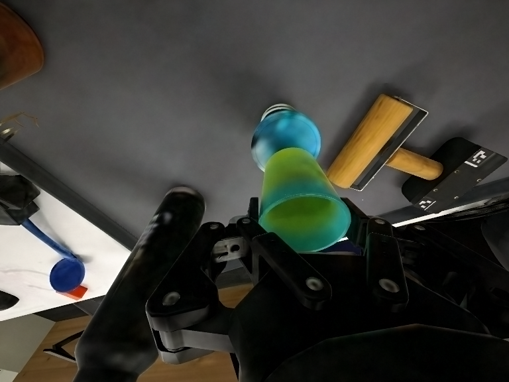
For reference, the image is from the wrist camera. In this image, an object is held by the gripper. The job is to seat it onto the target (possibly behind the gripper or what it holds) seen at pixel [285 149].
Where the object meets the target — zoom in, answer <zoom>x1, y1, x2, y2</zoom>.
<zoom>200, 70, 390, 260</zoom>
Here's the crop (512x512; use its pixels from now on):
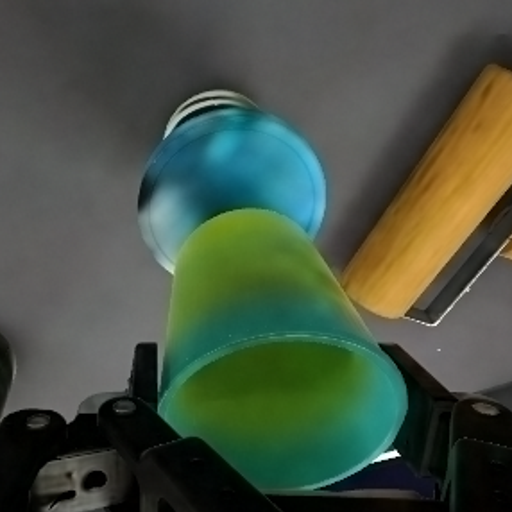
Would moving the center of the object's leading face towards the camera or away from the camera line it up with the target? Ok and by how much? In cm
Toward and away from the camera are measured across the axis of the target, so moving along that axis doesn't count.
1.44 cm towards
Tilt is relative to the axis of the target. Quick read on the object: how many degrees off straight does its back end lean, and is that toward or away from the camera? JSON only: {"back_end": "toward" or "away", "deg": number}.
{"back_end": "away", "deg": 2}
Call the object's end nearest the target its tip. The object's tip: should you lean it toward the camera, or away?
away
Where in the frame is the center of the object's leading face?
[243, 268]
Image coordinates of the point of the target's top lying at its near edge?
[209, 120]
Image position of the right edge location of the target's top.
[326, 187]
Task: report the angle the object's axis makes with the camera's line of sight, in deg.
35
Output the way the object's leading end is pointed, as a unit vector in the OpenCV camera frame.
[0.02, -0.64, 0.77]
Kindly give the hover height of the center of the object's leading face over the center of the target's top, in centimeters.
1.81
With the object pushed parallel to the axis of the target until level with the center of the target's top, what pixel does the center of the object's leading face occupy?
[237, 244]
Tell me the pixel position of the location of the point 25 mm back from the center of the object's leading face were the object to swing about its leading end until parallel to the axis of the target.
[252, 307]
